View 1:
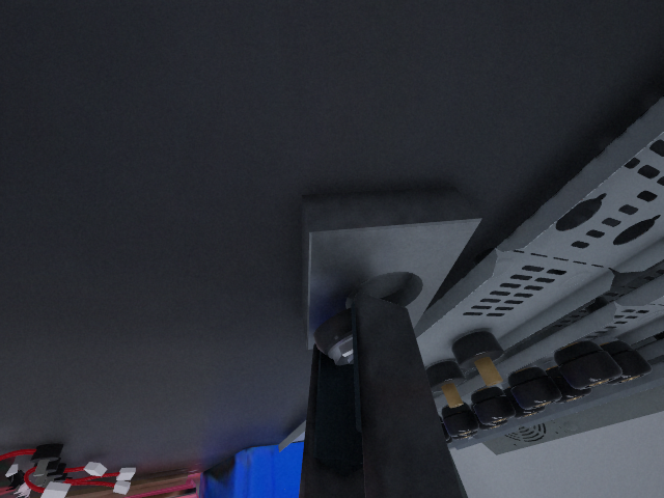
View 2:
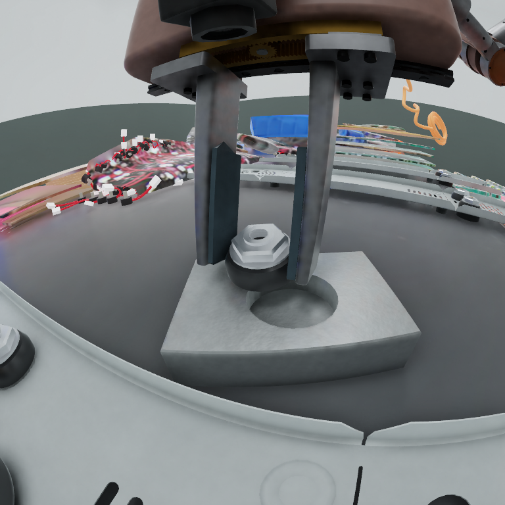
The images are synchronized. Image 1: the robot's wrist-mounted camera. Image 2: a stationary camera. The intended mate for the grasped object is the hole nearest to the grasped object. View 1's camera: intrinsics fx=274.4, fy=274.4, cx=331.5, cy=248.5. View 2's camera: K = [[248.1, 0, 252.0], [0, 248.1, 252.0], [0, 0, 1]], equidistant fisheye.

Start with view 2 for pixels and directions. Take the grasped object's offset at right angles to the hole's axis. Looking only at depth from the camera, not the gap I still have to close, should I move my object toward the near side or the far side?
Toward the near side.
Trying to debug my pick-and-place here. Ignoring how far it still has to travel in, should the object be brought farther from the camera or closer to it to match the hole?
Closer
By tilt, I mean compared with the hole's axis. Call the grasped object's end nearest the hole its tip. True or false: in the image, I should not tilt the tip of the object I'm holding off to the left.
False
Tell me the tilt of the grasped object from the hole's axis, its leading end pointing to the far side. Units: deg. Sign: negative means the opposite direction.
12.6
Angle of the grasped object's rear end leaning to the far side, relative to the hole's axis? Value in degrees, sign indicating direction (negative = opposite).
-12.6
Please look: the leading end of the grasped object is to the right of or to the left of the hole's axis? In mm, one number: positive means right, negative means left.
-11.2
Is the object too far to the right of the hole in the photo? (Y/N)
N
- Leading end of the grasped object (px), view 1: (346, 323)
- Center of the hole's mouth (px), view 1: (384, 296)
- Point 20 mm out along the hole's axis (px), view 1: (401, 342)
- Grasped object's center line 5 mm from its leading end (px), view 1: (351, 334)
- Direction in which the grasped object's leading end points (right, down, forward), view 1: [-0.39, -0.74, 0.54]
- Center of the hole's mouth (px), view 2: (292, 295)
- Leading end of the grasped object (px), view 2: (262, 264)
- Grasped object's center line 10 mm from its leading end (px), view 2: (260, 244)
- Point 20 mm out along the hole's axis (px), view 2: (294, 245)
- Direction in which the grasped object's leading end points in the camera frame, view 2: [0.13, 0.76, 0.63]
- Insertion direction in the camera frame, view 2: [0.05, 0.89, 0.46]
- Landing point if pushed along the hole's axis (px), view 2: (263, 273)
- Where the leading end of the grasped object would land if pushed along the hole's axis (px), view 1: (343, 314)
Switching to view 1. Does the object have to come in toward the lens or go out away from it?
in
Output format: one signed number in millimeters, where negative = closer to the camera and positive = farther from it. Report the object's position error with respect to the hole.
4.4
